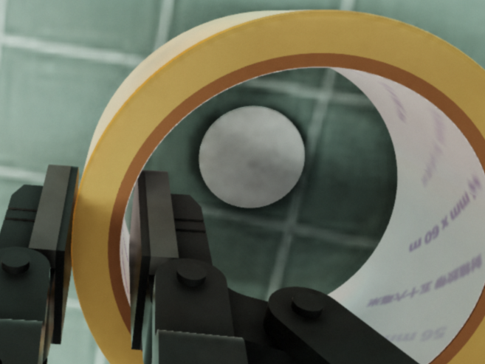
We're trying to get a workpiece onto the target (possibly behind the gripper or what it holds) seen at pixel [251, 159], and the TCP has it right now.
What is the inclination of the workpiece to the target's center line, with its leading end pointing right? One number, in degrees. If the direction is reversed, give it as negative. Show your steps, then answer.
Leading end at (256, 190)
50 mm back along its center line: (297, 245)
If it were straight, that would be at (272, 243)
The difference has a component of 24.9 px right
At about 4.98 px/mm, that's 24.9 / 4.98 = 5.0 mm
Its tail end leans asin(5.0 / 50) = 6° that way, so its leading end points left
So: -6
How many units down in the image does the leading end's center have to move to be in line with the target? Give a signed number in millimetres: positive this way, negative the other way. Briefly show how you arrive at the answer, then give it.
Leading end at (256, 190), target at (251, 159)
Gap along the axis ≈ 4.8 mm
Pushed straight on, it lands at (255, 187)
Its miss has a component of 27.5 px down in the image
Scale that way ≈ 3.54 px/mm
Offset = 27.5 / 3.54 = 7.8 mm
So: -7.8
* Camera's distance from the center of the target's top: 21.2 cm
